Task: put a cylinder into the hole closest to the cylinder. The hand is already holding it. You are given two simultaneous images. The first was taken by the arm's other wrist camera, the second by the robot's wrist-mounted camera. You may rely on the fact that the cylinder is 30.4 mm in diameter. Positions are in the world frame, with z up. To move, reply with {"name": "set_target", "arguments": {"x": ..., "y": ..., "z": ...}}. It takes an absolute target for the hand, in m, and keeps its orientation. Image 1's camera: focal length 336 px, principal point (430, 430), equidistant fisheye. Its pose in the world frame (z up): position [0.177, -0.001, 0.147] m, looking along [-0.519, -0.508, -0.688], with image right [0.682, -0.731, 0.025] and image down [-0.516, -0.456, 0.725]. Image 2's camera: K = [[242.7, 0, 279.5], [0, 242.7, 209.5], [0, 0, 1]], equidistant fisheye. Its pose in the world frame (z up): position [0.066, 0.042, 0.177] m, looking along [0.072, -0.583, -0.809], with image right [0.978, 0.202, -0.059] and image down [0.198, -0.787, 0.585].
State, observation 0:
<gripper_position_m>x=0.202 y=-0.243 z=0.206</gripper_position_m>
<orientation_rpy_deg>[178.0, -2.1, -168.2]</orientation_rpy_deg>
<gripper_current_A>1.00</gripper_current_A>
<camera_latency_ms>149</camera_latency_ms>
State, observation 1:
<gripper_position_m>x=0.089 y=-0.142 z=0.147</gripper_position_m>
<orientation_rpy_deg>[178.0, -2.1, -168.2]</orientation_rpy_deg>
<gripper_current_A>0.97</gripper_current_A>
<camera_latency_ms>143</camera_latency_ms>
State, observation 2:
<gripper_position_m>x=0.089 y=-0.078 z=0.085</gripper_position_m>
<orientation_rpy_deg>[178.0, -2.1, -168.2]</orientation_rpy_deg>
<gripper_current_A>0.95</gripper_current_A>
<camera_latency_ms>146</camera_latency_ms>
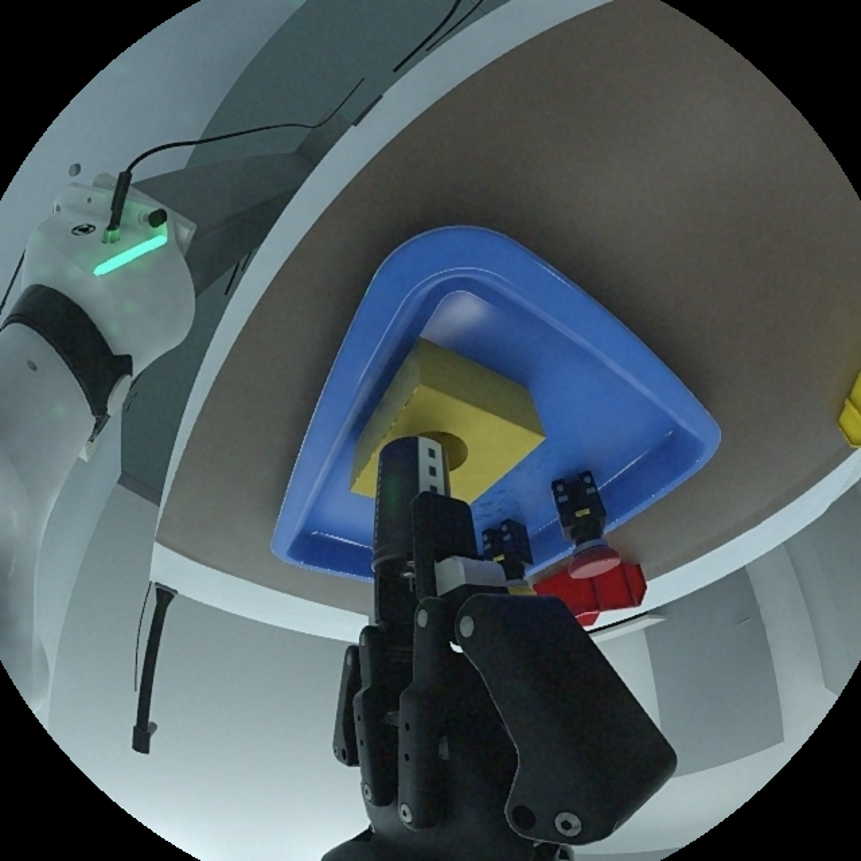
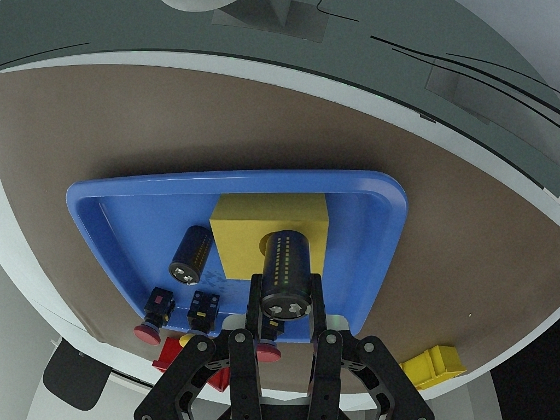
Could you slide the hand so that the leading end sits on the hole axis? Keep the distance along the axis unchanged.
{"name": "set_target", "arguments": {"x": 0.086, "y": -0.094, "z": 0.085}}
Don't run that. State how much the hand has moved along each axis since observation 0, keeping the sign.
x=-0.113 y=0.165 z=-0.121
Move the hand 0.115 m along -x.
{"name": "set_target", "arguments": {"x": -0.026, "y": -0.078, "z": 0.085}}
